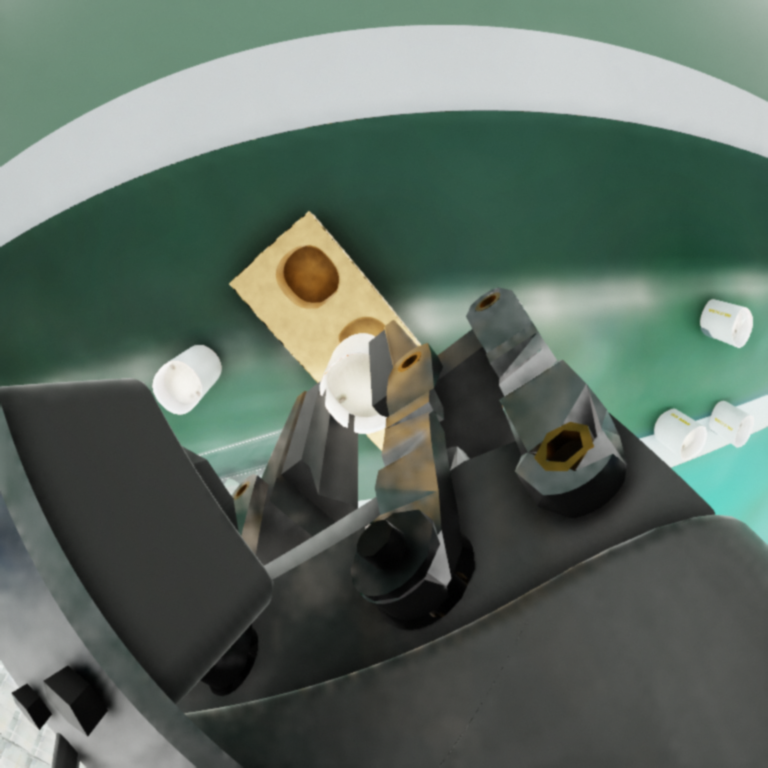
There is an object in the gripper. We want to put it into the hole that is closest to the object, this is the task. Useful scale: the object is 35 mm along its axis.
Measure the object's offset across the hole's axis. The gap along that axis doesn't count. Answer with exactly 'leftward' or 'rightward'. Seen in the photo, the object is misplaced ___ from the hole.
leftward

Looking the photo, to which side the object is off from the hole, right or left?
Left

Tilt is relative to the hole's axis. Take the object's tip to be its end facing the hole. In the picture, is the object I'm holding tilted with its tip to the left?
No

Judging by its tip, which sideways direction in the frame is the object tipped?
Right
